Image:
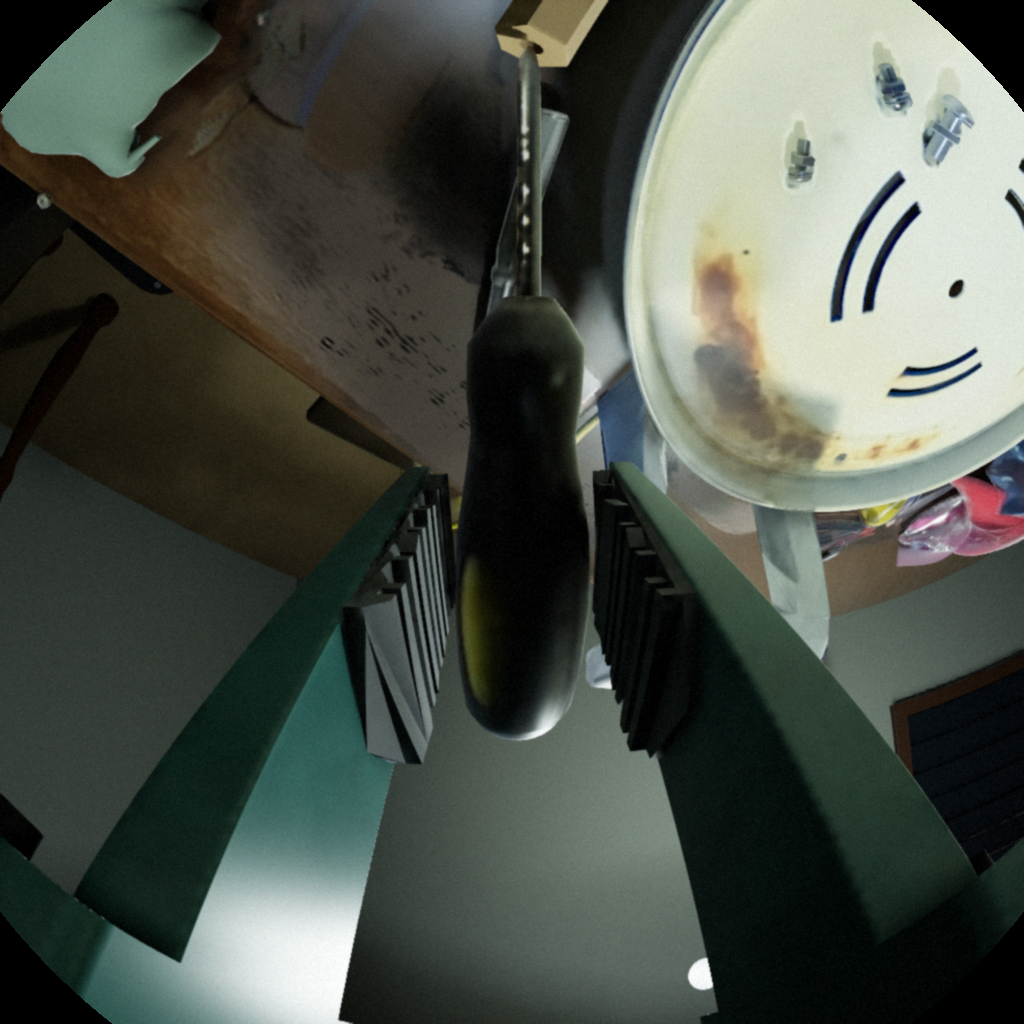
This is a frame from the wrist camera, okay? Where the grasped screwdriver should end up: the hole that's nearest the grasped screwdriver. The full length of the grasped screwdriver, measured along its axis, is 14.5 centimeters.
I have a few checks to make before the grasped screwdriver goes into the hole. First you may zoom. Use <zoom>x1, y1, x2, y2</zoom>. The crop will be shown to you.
<zoom>400, 0, 610, 210</zoom>
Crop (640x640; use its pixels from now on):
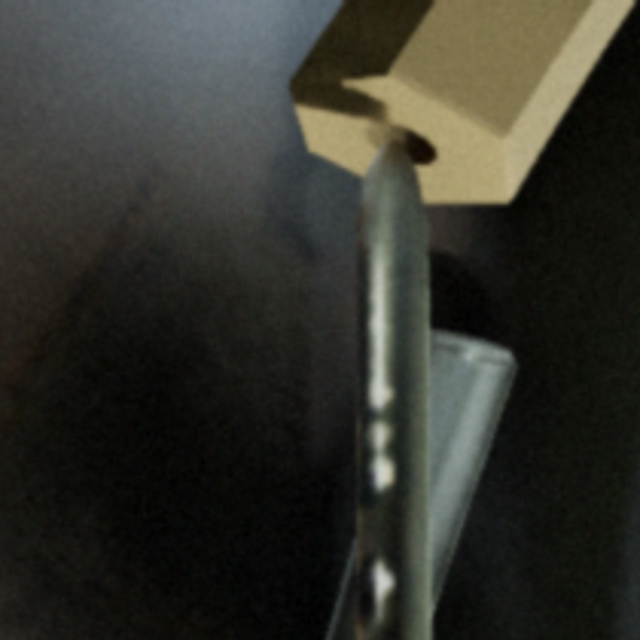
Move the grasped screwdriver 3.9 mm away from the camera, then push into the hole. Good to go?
Not yet. Swing the grasped screwdriver's tail end 20° left and 12° away from the camera, pivoting on its leading end. Then make that move, and slide it straight in.
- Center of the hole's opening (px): (400, 143)
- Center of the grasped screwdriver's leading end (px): (392, 144)
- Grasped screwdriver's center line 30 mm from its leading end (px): (385, 526)
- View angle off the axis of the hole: 59°
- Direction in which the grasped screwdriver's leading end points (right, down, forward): [0.02, -0.94, -0.35]
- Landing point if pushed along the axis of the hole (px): (408, 117)
